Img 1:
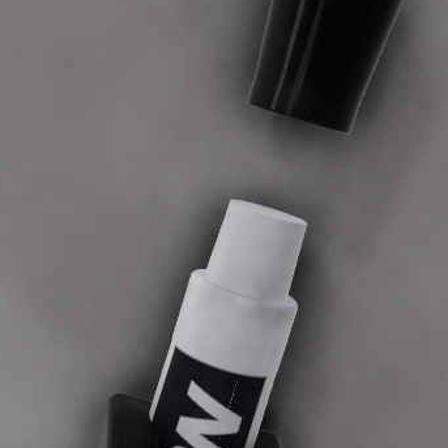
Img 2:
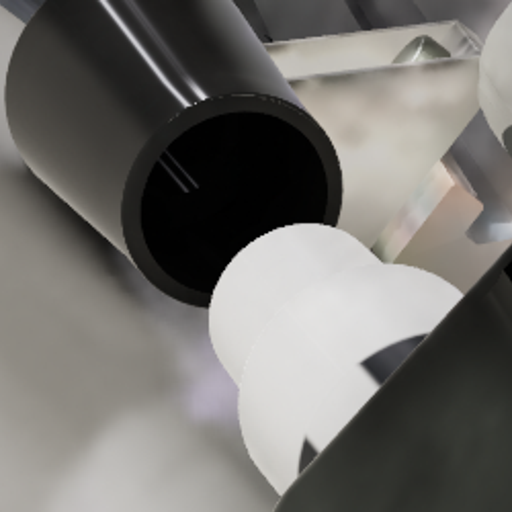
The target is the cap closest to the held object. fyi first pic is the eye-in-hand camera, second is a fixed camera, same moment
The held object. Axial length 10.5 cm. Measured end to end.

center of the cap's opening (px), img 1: [297, 119]
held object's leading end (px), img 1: [268, 211]
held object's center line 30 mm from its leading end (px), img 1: [211, 395]
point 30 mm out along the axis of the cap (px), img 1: [237, 309]
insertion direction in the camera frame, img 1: [0.28, -0.95, -0.13]
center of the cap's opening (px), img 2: [234, 204]
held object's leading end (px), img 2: [297, 309]
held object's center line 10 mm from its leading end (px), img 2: [351, 371]
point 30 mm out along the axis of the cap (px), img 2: [393, 385]
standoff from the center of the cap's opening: 14 mm
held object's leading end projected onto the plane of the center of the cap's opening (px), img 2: [224, 225]
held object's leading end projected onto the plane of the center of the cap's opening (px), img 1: [298, 119]
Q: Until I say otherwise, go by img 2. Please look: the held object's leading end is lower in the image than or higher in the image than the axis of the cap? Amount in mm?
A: lower, 1 mm
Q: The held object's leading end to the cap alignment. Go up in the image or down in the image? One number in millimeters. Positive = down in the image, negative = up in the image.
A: -1
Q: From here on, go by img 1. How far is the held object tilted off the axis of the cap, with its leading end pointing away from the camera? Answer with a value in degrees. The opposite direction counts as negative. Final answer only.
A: 0
